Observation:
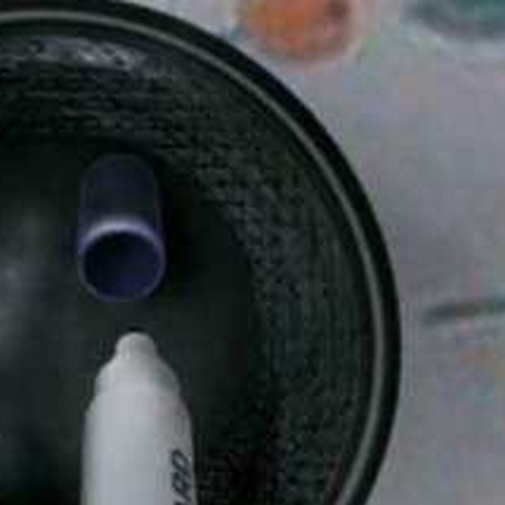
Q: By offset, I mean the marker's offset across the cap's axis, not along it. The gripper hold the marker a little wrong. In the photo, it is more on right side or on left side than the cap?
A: Right side
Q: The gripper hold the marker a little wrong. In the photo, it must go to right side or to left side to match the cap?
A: Left side
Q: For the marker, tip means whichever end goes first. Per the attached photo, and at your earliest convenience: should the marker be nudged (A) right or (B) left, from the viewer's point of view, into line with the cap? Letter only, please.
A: B
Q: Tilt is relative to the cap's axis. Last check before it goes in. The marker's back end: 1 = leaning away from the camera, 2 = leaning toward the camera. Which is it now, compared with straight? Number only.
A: 2
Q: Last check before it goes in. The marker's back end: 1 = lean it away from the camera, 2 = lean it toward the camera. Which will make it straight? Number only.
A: 1
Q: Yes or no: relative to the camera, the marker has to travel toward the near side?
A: No
